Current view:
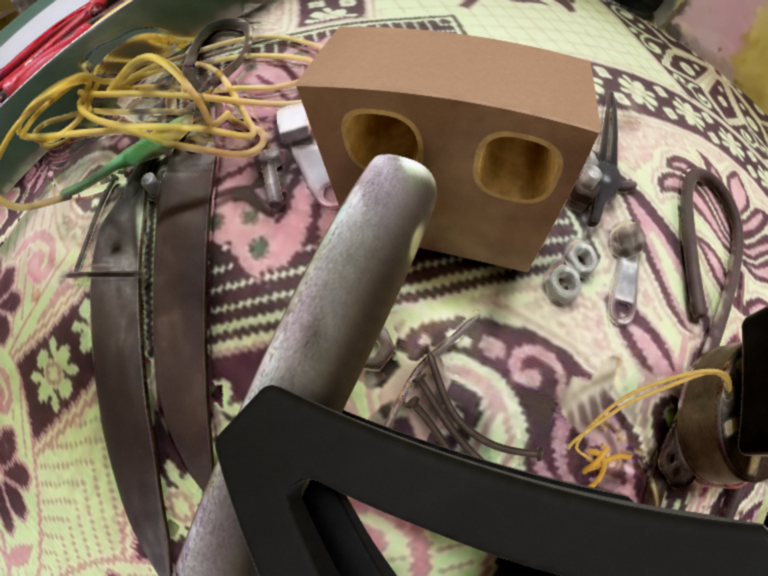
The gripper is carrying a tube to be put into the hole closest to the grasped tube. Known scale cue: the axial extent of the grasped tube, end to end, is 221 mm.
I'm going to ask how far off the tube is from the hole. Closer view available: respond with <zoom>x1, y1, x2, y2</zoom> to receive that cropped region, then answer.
<zoom>200, 60, 590, 450</zoom>
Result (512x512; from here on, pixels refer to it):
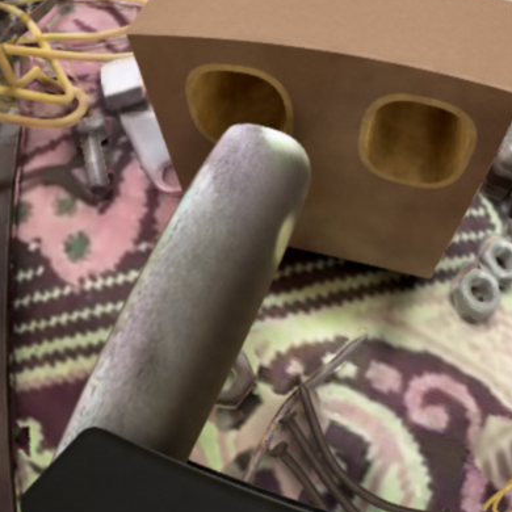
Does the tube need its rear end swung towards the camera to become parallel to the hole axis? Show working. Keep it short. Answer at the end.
If it were straight, the tube would be seen about 53° from end-on
It's seen about 56° from end-on
Its rear end leans 56 - 53 = 3° away from the camera, so its leading end points towards the camera
So: yes
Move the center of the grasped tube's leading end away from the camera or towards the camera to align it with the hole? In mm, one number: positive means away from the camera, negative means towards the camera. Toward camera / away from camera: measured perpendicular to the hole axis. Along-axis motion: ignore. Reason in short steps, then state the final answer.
Leading end at (269, 158), hole at (239, 112)
Gap along the axis ≈ 9.3 mm
Pushed straight in, it lands at (282, 119)
Its miss has a component of 8.6 px towards the camera
Scale that way ≈ 3.59 px/mm
Offset = 8.6 / 3.59 = 2.4 mm
So: 2.4
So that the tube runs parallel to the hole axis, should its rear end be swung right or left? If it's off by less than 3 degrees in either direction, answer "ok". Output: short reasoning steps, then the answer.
Leading end at (269, 158)
30 mm back along its center line: (191, 316)
If it were straight, that would be at (213, 323)
The difference has a component of 23.2 px left
At about 7.01 px/mm, that's 23.2 / 7.01 = 3.3 mm
Its rear end leans asin(3.3 / 30) = 6° that way, so its leading end points right
So: right
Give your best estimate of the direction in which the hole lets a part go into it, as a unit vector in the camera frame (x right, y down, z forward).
[0.29, -0.90, 0.34]
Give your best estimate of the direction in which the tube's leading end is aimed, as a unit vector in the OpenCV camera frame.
[0.40, -0.87, 0.31]
